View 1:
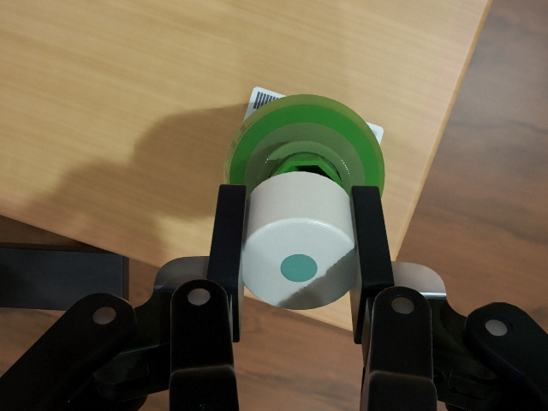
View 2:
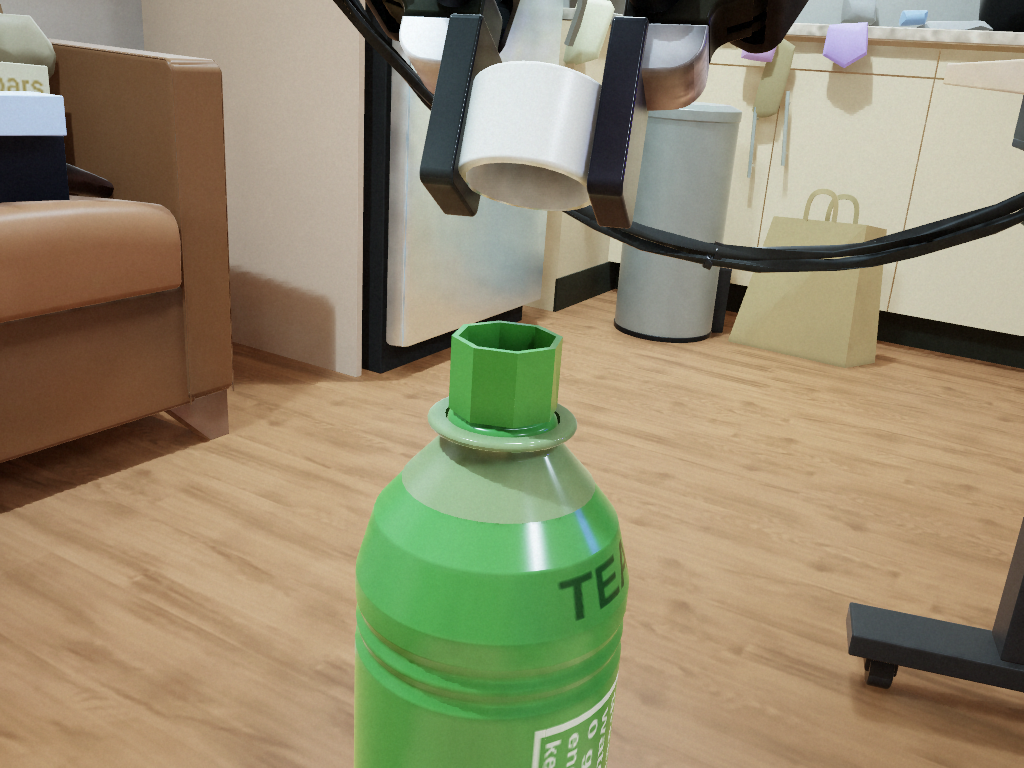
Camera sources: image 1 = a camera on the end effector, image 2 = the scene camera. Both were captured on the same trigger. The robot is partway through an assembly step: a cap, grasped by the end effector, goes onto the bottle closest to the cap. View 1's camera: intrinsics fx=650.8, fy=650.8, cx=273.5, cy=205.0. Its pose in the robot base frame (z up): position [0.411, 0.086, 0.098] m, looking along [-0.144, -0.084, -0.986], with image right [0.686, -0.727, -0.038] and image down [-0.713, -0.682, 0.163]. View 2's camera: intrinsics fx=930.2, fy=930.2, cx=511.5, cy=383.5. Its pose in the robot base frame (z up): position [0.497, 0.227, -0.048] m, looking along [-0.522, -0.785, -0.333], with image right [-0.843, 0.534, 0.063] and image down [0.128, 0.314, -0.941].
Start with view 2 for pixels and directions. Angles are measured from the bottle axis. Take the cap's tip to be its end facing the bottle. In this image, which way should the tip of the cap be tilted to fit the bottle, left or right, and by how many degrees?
Right, 6 degrees
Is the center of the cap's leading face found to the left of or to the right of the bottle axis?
right
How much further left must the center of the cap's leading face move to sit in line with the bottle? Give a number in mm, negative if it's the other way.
+2.1
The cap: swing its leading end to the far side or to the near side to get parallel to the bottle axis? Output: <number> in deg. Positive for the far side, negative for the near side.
+27
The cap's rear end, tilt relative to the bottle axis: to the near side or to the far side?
far side
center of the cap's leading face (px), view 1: (298, 216)
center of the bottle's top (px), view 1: (305, 197)
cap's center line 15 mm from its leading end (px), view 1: (298, 253)
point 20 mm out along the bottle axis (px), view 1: (305, 207)
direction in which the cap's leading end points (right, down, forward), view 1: [0.03, -0.59, 0.80]
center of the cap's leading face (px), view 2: (527, 187)
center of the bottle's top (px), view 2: (507, 336)
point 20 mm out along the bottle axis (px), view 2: (513, 245)
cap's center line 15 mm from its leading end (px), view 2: (539, 119)
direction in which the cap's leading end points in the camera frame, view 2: [-0.16, 0.98, -0.12]
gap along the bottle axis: 32.4 mm
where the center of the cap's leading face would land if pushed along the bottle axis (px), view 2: (517, 336)
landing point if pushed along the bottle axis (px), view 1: (298, 198)
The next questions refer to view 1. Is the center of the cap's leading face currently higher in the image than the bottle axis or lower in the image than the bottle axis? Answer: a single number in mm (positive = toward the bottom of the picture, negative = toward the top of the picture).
+0.4
